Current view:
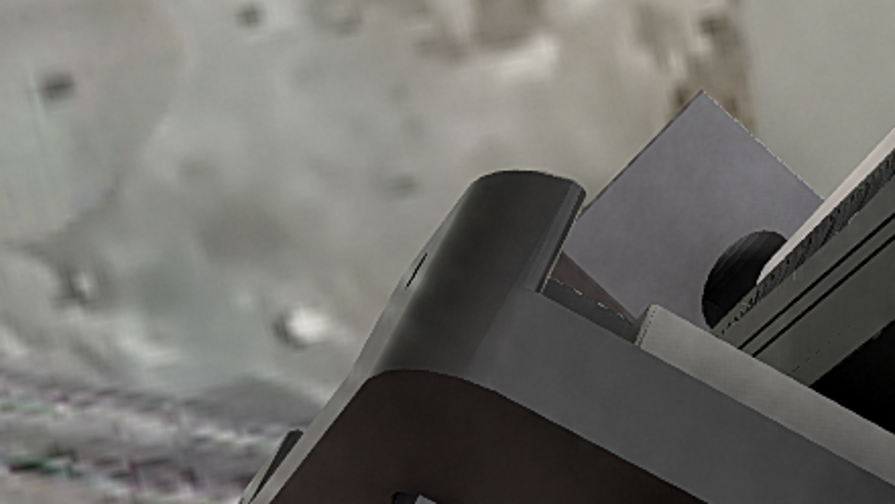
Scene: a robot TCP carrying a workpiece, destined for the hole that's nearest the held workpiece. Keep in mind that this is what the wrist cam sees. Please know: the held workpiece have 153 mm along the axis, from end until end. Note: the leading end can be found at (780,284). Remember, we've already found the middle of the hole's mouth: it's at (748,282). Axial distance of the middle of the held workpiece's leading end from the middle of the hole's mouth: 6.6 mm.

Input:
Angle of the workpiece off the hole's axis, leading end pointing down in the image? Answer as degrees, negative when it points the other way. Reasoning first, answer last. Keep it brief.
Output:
Leading end at (780,284)
10 mm back along its center line: (817,246)
If it were straight, that would be at (802,262)
The difference has a component of 19.1 px up in the image
At about 7.37 px/mm, that's 19.1 / 7.37 = 2.6 mm
Its back end leans asin(2.6 / 10) = 15° that way, so its leading end points down in the image
Answer: +15

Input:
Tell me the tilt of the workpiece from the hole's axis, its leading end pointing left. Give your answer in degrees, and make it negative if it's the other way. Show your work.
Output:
Leading end at (780,284)
10 mm back along its center line: (817,246)
If it were straight, that would be at (802,262)
The difference has a component of 15.9 px right
At about 7.34 px/mm, that's 15.9 / 7.34 = 2.2 mm
Its back end leans asin(2.2 / 10) = 13° that way, so its leading end points left
Answer: +13

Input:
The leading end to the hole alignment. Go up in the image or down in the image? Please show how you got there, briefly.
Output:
Leading end at (780,284), hole at (748,282)
Gap along the axis ≈ 6.6 mm
Pushed straight in, it lands at (766,298)
Its miss has a component of 14.0 px down in the image
Scale that way ≈ 7.05 px/mm
Offset = 14.0 / 7.05 = 2.0 mm
Answer: Up

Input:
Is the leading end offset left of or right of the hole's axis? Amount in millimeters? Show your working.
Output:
Leading end at (780,284), hole at (748,282)
Gap along the axis ≈ 6.6 mm
Pushed straight in, it lands at (766,298)
Its miss has a component of 17.7 px right
Scale that way ≈ 7.0 px/mm
Offset = 17.7 / 7.0 = 2.5 mm
Answer: Right, 2.5 mm
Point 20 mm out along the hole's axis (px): (791,237)
